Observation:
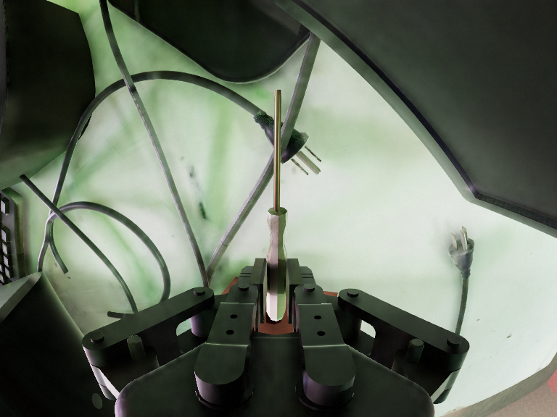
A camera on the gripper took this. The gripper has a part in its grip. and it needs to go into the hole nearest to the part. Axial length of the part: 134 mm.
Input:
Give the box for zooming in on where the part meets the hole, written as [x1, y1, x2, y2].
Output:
[210, 250, 310, 350]
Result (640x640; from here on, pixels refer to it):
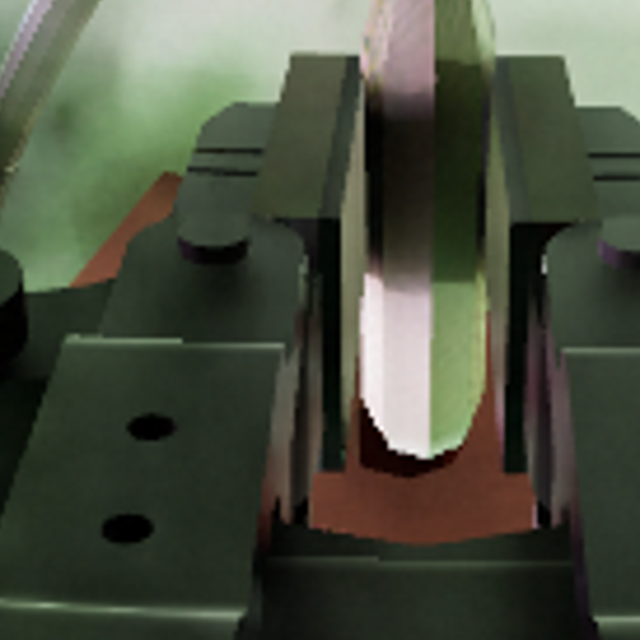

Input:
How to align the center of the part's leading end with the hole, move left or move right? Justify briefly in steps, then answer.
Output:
Leading end at (423, 418), hole at (404, 435)
Gap along the axis ≈ 8.3 mm
Pushed straight in, it lands at (423, 477)
Its miss has a component of 18.5 px right
Scale that way ≈ 9.52 px/mm
Offset = 18.5 / 9.52 = 1.9 mm
Final answer: left

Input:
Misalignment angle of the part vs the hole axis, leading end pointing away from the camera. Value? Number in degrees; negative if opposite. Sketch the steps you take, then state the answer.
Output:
If it were straight, the part would be seen about 50° from end-on
It's seen about 42° from end-on
Its tail end leans 50 - 42 = 8° towards the camera, so its leading end points away from the camera
Final answer: 8

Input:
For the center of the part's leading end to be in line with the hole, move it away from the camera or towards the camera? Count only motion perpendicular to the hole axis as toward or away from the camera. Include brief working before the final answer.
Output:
Leading end at (423, 418), hole at (404, 435)
Gap along the axis ≈ 8.3 mm
Pushed straight in, it lands at (423, 477)
Its miss has a component of 41.8 px towards the camera
Scale that way ≈ 6.08 px/mm
Offset = 41.8 / 6.08 = 6.9 mm
Final answer: away

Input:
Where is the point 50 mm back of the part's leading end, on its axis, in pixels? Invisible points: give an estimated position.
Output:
(424, 22)

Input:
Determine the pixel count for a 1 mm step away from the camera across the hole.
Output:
5.9

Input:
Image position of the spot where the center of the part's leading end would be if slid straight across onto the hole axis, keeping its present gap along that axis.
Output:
(404, 377)
